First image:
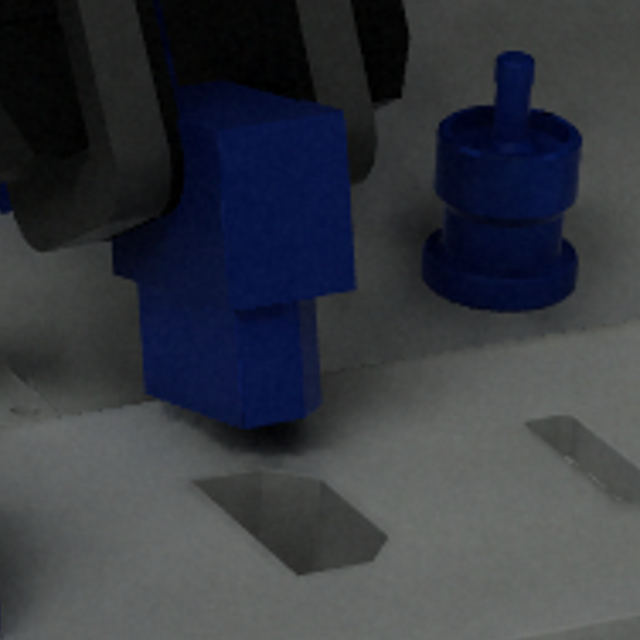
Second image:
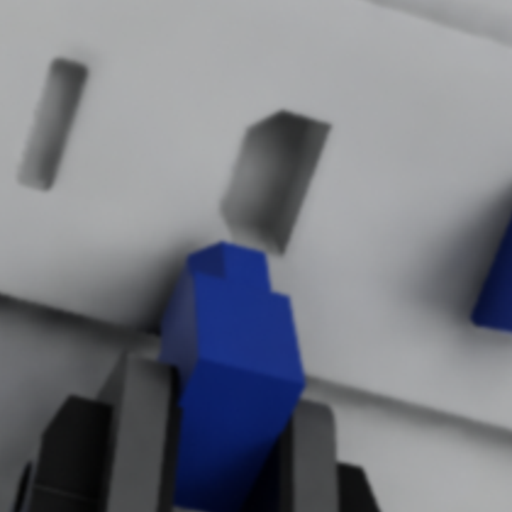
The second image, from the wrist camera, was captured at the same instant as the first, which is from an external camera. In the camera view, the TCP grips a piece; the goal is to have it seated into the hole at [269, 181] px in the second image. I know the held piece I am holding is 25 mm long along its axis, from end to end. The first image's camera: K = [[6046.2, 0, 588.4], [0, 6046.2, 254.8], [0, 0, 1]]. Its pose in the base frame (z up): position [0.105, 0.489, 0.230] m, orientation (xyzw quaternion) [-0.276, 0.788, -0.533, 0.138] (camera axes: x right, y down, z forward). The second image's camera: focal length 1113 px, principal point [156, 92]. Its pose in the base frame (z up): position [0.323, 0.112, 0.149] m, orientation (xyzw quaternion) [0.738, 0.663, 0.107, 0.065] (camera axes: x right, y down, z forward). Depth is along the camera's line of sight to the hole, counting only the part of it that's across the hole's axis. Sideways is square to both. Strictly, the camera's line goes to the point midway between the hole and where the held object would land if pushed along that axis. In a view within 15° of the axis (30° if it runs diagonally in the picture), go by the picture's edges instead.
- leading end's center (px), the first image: [241, 402]
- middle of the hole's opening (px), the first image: [299, 516]
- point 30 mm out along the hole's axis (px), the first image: [321, 177]
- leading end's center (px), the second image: [208, 298]
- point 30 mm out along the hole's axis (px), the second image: [319, 274]
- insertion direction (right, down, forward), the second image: [-0.07, -0.24, 0.97]
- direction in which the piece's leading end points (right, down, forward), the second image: [-0.01, -0.45, 0.89]
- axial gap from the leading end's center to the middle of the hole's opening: 3 mm
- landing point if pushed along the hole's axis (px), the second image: [205, 289]
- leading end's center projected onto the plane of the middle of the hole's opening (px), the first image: [240, 430]
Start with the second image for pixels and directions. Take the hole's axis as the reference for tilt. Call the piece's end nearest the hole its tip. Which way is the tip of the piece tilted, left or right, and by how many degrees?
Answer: Right, 8 degrees
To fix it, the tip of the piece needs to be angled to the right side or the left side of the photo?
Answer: It needs to be angled to the left side.
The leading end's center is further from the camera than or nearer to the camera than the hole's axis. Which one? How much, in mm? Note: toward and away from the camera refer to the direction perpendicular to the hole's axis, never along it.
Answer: 11 mm further
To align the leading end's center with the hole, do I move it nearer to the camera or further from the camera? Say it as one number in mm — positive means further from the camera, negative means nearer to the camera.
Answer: -11
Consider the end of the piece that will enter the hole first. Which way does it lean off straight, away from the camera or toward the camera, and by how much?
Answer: Toward the camera, 11°
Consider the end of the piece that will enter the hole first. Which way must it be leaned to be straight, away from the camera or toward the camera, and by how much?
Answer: Away from the camera, 11°
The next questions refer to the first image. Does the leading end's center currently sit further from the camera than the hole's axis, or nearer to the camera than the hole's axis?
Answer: further
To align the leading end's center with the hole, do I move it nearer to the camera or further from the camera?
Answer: nearer
